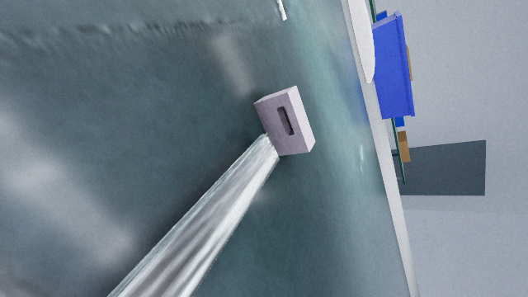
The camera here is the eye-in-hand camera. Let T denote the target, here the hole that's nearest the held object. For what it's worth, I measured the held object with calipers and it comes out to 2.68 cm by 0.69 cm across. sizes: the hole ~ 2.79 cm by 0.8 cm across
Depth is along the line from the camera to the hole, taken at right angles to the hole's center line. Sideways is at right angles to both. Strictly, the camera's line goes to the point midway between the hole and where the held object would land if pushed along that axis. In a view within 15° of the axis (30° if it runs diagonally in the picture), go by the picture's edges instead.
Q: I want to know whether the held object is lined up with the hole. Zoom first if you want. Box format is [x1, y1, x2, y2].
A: [170, 80, 350, 260]
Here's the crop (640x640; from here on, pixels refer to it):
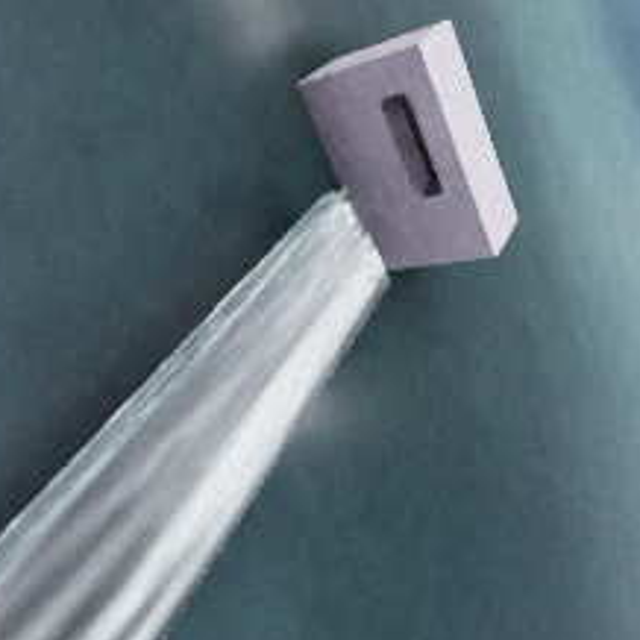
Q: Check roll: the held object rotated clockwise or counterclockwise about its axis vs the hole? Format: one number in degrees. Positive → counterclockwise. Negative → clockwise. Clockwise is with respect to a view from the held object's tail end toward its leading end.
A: +0.2
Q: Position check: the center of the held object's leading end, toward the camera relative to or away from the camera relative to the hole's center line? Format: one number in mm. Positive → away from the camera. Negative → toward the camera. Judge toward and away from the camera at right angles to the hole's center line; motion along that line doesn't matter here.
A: +12.9
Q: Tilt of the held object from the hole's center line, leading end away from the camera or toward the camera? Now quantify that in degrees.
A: Away, 3.9°
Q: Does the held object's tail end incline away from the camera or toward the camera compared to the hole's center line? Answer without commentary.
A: Toward
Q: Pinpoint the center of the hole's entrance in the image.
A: [411, 147]
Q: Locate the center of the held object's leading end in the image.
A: [358, 238]
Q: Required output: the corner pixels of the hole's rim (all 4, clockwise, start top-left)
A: [378, 99], [405, 91], [444, 193], [416, 199]
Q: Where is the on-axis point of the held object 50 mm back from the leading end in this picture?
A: [257, 369]
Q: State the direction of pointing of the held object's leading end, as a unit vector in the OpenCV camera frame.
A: [0.39, -0.48, 0.78]
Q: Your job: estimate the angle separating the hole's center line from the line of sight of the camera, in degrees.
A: 32.5°
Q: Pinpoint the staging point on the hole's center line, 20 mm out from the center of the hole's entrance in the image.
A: [378, 181]
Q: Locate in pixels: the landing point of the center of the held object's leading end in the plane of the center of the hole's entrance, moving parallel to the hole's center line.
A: [398, 192]
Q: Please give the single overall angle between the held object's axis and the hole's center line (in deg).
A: 4.5°
